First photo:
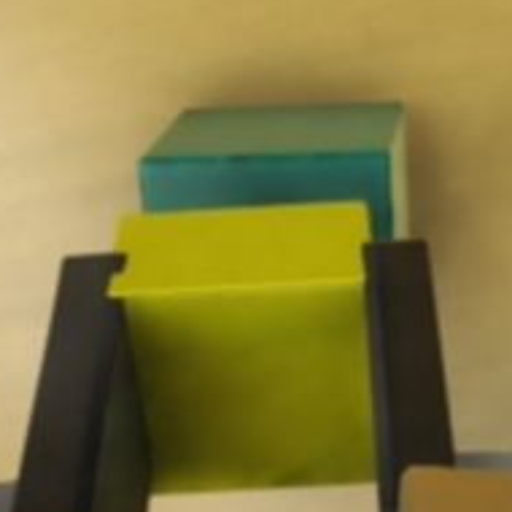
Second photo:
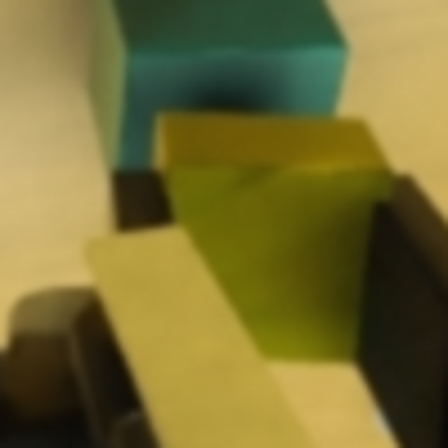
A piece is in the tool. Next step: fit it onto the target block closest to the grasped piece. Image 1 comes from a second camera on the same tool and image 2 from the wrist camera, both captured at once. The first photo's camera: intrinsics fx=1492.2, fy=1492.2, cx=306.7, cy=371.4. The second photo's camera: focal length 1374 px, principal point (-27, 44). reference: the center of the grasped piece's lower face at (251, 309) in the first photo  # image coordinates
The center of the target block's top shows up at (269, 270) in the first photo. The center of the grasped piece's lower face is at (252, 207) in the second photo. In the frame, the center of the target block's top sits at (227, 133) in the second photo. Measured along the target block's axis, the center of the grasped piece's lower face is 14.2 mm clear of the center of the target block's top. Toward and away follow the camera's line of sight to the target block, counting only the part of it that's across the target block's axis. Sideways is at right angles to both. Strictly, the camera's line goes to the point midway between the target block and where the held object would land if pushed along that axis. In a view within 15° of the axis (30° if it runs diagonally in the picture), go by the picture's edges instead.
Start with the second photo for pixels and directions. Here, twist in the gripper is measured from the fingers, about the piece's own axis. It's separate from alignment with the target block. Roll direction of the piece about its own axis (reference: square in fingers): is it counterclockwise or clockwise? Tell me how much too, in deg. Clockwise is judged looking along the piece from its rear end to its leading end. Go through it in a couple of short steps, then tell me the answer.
Across its leading end, its midline runs from (150, 204) to (354, 211)
Square in the fingers, that would run from (150, 206) to (354, 209)
So it's rolled about 1° clockwise
=> Clockwise, 1°
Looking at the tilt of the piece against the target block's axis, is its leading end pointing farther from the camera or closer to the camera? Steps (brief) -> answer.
Leading end at (252, 207)
10 mm back along its center line: (264, 247)
If it were straight, that would be at (271, 265)
The difference has a component of 16.7 px closer to the camera
At about 5.72 px/mm, that's 16.7 / 5.72 = 2.9 mm
Its rear end leans asin(2.9 / 10) = 17° that way, so its leading end points farther from the camera
=> Farther
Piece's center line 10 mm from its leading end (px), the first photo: (250, 365)
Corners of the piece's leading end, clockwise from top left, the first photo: (117, 212), (366, 197), (374, 396), (148, 409)
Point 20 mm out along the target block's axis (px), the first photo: (243, 331)
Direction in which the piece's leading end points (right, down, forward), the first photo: [-0.02, -0.61, 0.79]
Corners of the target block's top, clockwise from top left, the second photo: (127, 55), (352, 46), (319, 203), (112, 213)
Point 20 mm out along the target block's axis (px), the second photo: (264, 238)
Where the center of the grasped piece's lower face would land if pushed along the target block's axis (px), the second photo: (227, 135)
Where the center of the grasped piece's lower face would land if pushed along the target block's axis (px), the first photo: (270, 267)
